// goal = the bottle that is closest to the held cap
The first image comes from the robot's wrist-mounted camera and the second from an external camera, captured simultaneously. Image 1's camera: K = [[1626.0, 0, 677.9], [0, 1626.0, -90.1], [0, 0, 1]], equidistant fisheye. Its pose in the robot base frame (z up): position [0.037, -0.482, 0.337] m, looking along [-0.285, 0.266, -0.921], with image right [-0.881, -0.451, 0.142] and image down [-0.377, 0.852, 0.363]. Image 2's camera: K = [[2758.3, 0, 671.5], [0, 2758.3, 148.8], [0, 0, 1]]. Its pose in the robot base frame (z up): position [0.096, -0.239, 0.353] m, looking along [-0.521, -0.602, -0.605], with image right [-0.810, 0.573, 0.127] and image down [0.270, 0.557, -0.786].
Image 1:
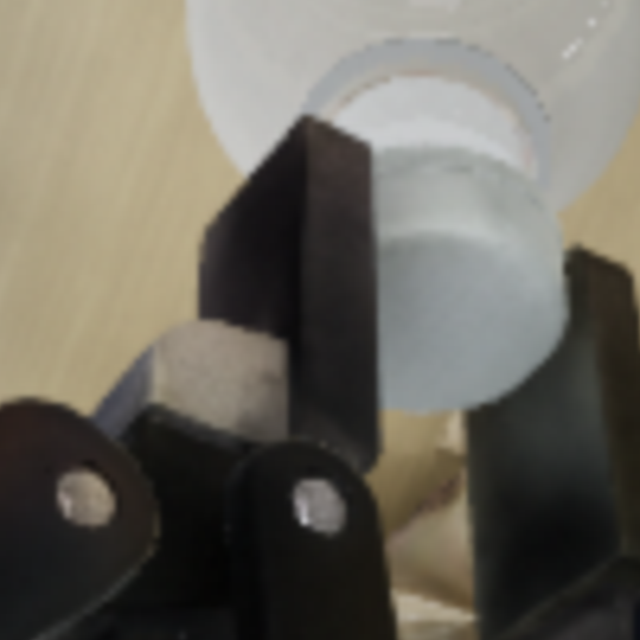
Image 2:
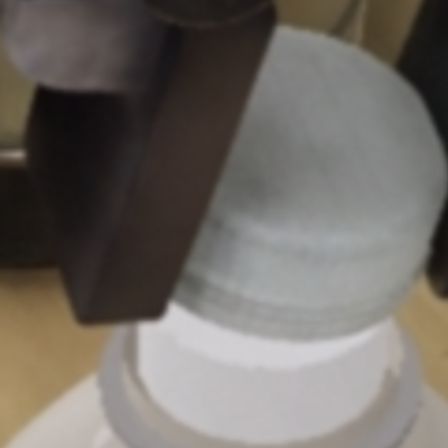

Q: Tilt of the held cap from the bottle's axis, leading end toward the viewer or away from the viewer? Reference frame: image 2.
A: Away

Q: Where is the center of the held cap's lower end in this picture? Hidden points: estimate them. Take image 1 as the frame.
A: [422, 246]

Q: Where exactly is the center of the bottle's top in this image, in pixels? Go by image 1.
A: [422, 211]

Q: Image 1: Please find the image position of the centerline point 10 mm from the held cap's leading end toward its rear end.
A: [428, 319]

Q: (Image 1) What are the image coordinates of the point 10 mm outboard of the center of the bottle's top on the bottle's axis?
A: [422, 264]

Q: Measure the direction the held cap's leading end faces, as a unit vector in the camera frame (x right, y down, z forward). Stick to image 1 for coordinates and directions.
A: [-0.17, -0.55, 0.82]

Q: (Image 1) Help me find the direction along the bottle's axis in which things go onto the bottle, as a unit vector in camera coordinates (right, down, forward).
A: [-0.14, -0.36, 0.92]

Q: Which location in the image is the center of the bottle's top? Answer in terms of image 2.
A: [267, 283]

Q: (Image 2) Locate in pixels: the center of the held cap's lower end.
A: [269, 221]

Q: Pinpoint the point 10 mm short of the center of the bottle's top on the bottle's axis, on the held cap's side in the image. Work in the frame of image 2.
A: [271, 195]

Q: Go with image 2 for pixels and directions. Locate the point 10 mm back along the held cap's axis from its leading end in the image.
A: [296, 140]

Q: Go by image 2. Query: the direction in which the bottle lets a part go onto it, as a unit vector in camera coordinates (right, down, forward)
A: [-0.13, 0.79, 0.61]

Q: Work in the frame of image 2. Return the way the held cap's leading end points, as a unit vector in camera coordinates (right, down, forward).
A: [-0.33, 0.70, 0.63]

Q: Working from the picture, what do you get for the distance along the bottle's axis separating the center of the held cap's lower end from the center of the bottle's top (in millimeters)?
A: 7.0 mm

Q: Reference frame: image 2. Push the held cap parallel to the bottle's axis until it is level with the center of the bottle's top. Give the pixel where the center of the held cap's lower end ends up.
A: [266, 282]

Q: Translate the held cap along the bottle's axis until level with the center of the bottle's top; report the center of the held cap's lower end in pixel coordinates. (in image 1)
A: [422, 210]
